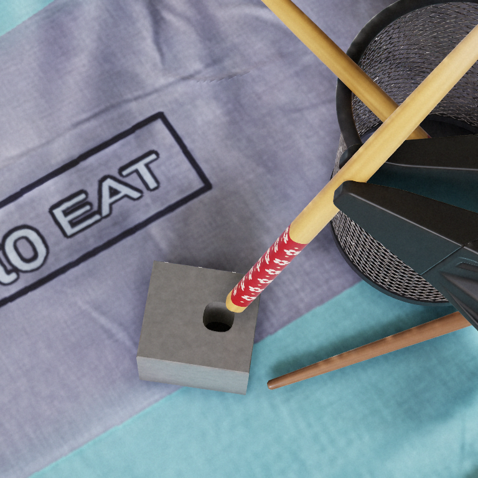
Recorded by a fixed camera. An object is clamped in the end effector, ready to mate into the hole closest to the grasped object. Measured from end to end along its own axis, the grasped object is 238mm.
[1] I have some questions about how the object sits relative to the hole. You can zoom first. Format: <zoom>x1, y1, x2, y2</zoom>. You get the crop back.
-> <zoom>180, 240, 290, 350</zoom>
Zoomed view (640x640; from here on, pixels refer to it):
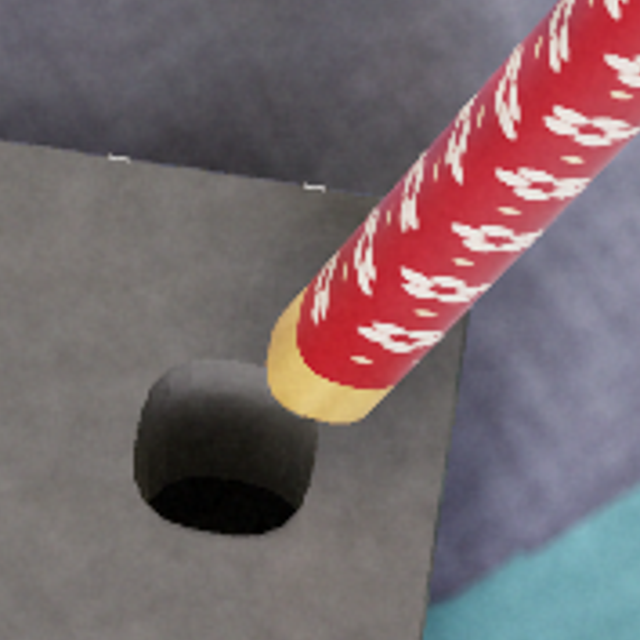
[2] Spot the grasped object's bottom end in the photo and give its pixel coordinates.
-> (322, 367)
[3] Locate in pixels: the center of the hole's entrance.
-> (225, 447)
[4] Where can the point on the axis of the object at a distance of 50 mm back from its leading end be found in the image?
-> (533, 138)
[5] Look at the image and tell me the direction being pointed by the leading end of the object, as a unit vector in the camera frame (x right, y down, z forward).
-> [-0.24, 0.31, 0.92]
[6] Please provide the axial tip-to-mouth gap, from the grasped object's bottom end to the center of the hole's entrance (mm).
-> 8.9 mm
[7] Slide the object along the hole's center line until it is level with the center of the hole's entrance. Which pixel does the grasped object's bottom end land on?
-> (317, 410)
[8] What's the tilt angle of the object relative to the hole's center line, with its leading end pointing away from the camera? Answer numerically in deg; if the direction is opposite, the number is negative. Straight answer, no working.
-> 2
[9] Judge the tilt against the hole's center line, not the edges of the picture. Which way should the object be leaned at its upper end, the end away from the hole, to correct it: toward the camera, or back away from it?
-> Back away from it
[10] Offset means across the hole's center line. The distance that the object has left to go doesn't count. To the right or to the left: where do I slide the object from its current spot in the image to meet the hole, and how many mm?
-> To the left, 5.7 mm
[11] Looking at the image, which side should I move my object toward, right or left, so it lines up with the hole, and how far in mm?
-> Left, 5.7 mm
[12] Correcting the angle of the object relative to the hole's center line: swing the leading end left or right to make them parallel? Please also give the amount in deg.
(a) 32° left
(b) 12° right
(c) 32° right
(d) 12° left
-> b
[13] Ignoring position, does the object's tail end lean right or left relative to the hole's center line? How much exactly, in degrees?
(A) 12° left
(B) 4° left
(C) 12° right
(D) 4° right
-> C
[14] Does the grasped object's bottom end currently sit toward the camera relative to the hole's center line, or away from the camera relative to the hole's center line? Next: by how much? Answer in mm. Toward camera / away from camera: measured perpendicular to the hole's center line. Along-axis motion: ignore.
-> Away, 3.0 mm
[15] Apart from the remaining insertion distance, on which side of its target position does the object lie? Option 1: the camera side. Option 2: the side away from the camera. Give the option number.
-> 2
